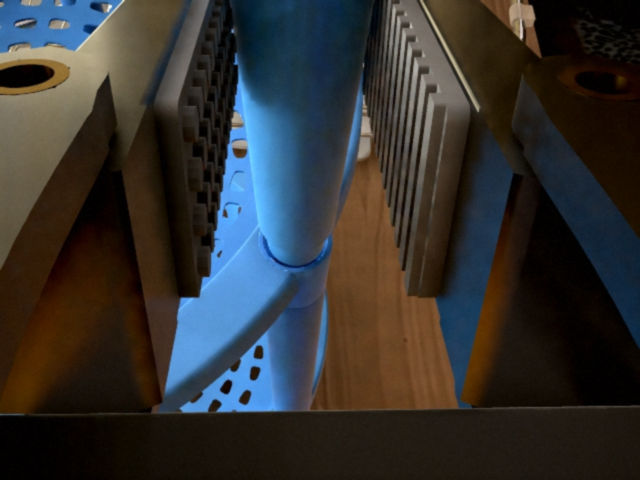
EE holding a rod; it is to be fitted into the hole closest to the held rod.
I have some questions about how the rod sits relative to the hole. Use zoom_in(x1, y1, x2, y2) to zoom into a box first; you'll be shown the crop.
zoom_in(210, 80, 420, 290)
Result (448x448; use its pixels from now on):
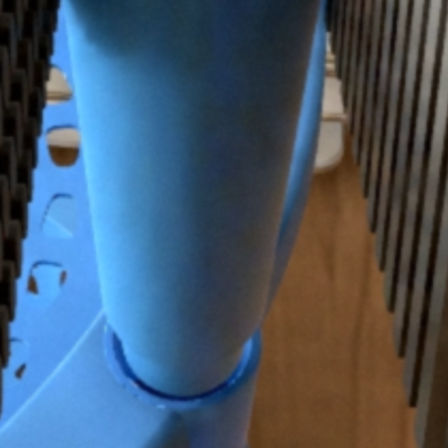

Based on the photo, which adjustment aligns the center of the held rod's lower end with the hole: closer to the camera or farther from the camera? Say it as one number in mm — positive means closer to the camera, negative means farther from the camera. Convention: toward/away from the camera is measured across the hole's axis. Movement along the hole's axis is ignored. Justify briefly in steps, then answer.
Lower end at (183, 339), hole at (182, 338)
Gap along the axis ≈ 3.1 mm
Pushed straight in, it lands at (183, 349)
Its miss has a component of 11.0 px closer to the camera
Scale that way ≈ 6.17 px/mm
Offset = 11.0 / 6.17 = 1.8 mm
Final answer: -1.8

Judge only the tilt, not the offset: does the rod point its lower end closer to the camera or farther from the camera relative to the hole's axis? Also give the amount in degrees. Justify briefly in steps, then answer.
Lower end at (183, 339)
50 mm back along its center line: (187, 181)
If it were straight, that would be at (188, 123)
The difference has a component of 55.1 px closer to the camera
At about 7.55 px/mm, that's 55.1 / 7.55 = 7.3 mm
Its upper end leans asin(7.3 / 50) = 8° that way, so its lower end points farther from the camera
Final answer: Farther, 8°
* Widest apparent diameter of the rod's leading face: 122 px
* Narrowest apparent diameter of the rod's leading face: 114 px
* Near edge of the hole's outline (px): (180, 400)
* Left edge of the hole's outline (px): (114, 337)
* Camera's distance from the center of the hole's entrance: 20.2 cm
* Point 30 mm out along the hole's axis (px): (184, 224)
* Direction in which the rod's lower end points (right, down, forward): [-0.04, 0.34, 0.94]
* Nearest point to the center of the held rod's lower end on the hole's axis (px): (182, 328)
